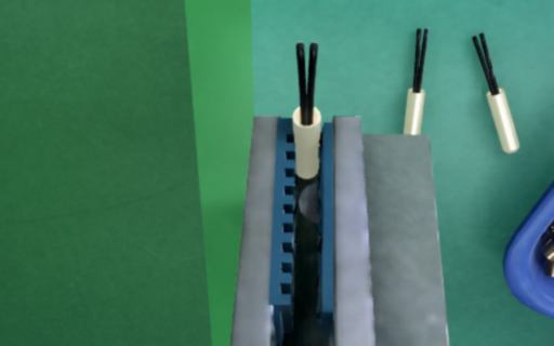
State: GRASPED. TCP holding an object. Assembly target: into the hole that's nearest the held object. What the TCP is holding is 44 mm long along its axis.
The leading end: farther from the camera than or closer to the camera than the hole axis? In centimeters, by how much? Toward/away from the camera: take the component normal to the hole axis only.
farther, 0.20 cm

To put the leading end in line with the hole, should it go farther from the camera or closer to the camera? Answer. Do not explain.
closer

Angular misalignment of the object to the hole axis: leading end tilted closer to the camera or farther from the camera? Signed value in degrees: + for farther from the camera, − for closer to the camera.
-1

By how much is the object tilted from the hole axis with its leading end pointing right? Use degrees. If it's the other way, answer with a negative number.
1
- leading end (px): (306, 170)
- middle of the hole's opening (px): (320, 202)
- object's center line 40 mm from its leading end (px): (306, 60)
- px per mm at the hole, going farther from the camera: 3.6
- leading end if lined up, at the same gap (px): (322, 179)
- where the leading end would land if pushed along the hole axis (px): (306, 194)
